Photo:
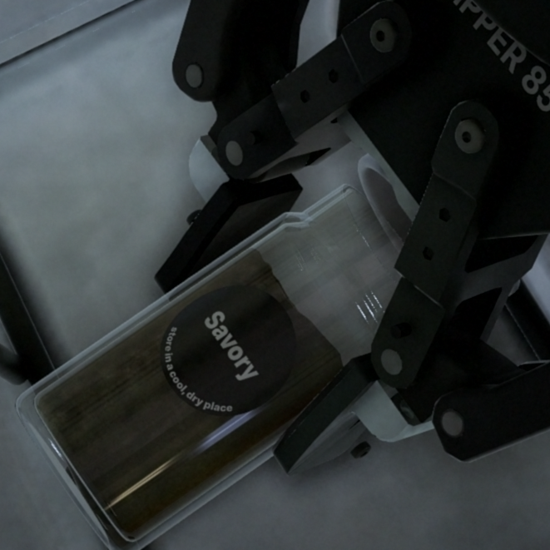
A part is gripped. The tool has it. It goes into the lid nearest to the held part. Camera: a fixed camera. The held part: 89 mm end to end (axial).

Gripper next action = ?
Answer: It's lined up and straight, so slide it straight in.
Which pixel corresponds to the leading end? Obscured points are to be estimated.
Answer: (392, 254)
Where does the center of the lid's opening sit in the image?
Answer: (412, 241)
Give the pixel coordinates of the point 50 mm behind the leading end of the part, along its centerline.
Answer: (211, 380)
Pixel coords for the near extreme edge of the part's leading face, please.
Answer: (405, 244)
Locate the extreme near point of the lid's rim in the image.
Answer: (427, 231)
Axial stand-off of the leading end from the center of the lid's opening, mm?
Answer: 5.5 mm
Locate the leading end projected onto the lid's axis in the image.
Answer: (392, 255)
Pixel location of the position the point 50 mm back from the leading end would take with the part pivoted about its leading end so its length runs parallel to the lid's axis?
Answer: (208, 376)
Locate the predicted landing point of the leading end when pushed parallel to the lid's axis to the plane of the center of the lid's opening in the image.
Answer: (412, 240)
